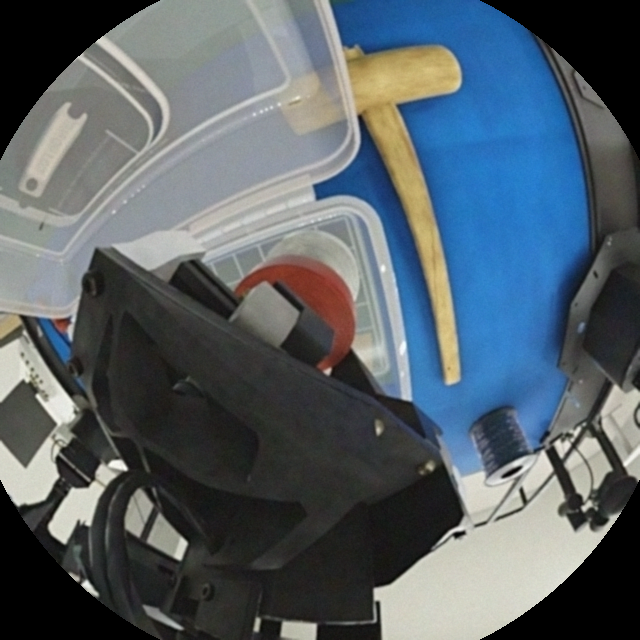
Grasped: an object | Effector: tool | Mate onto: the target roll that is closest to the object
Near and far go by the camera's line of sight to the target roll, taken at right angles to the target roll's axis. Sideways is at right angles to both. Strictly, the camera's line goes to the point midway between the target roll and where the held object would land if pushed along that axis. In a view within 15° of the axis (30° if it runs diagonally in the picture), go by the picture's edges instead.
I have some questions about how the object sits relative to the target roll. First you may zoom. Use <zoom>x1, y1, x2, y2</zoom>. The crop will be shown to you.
<zoom>190, 200, 400, 410</zoom>
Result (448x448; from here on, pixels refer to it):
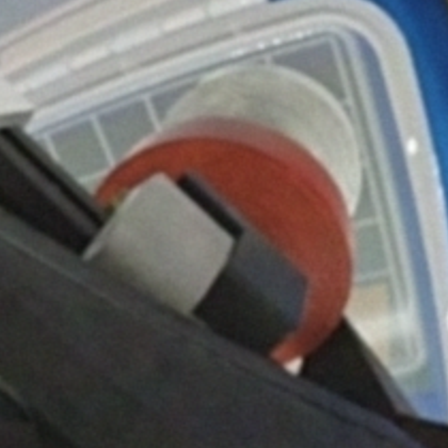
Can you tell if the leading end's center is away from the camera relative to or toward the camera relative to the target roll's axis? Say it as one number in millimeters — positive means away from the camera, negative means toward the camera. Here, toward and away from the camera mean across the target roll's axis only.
+6.0
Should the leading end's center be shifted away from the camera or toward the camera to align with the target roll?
toward
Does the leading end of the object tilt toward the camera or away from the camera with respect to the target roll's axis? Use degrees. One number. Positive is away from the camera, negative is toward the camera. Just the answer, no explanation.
-3
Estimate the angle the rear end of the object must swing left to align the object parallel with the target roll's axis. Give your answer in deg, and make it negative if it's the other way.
0
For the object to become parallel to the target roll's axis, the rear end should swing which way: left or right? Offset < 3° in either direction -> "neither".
neither
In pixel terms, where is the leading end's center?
(225, 238)
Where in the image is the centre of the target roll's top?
(252, 177)
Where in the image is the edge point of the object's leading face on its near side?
(271, 126)
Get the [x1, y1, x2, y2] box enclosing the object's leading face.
[107, 115, 353, 336]
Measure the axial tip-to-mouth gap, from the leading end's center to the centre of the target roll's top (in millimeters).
35.5 mm
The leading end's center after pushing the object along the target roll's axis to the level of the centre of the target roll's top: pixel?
(244, 191)
